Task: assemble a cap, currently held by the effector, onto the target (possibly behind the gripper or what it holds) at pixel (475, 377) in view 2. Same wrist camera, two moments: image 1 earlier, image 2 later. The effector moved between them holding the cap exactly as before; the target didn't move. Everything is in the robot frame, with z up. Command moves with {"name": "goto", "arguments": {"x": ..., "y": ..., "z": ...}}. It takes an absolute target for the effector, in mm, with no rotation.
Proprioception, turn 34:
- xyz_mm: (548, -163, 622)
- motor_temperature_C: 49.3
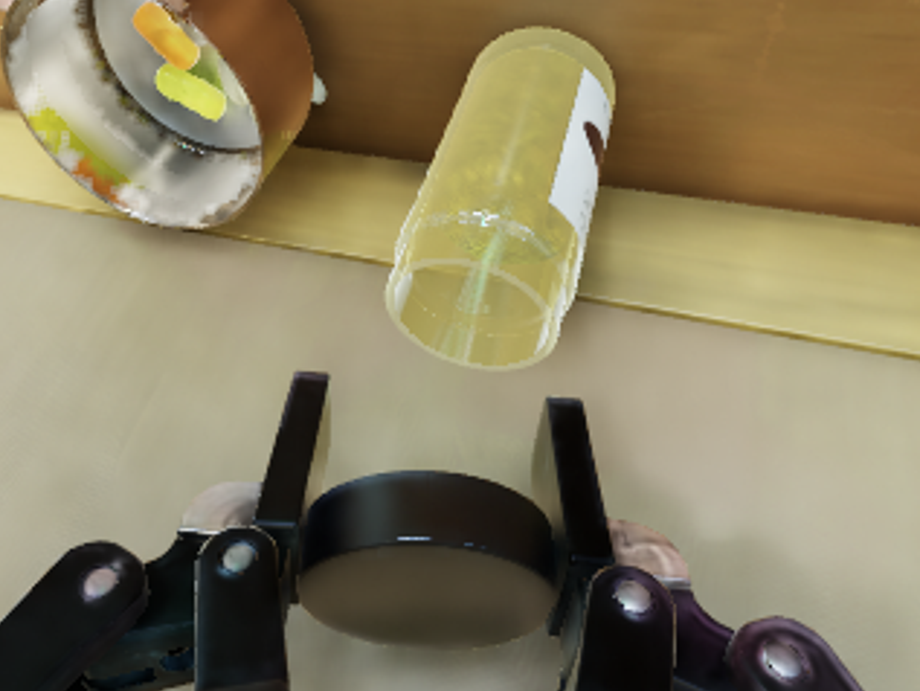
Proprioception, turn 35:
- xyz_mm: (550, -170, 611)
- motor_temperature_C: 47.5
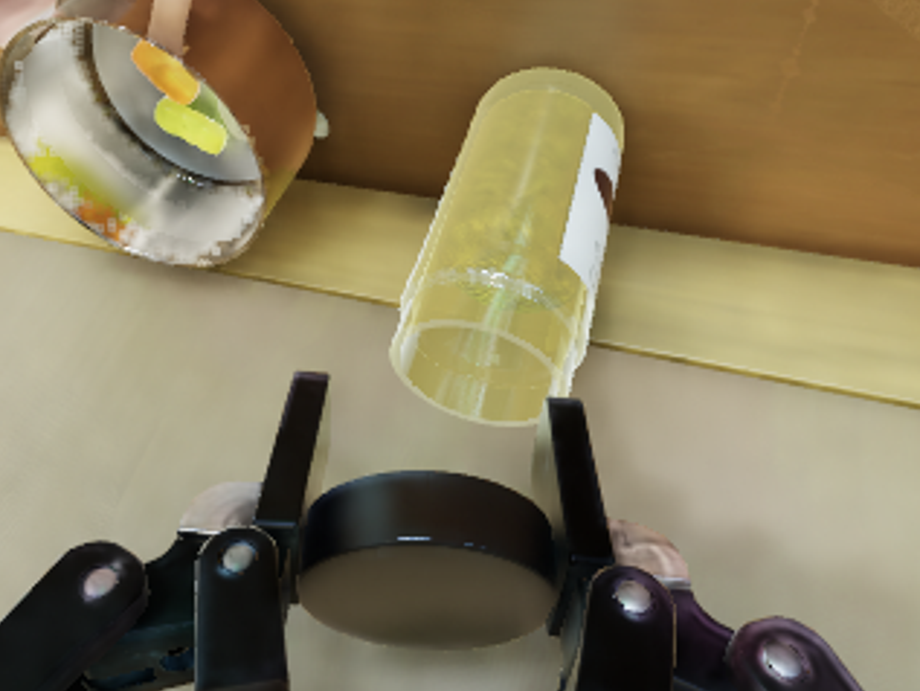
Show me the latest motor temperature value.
47.5 C
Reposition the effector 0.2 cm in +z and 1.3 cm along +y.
{"name": "goto", "arguments": {"x": 550, "y": -157, "z": 613}}
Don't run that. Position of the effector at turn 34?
(548, -163, 622)
